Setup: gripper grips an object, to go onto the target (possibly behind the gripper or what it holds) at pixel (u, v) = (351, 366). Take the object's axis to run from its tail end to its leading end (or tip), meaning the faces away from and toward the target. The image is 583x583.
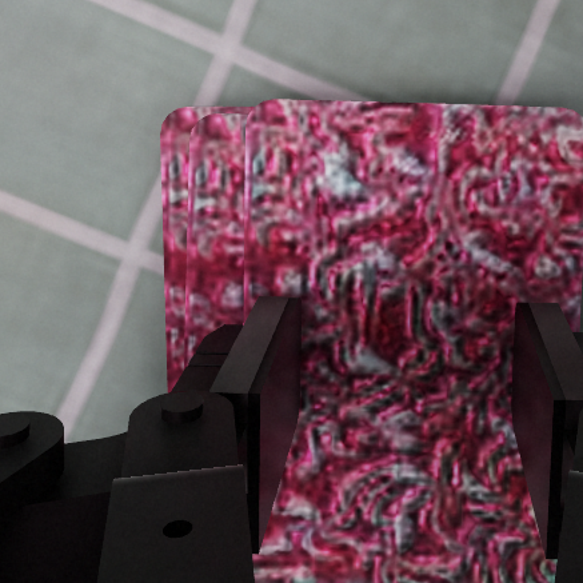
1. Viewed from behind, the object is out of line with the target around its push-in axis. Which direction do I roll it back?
Clockwise
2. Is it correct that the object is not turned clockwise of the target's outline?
Yes
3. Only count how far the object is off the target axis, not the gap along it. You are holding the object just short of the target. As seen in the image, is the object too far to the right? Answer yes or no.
No
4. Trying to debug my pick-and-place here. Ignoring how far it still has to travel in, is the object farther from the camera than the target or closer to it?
Closer
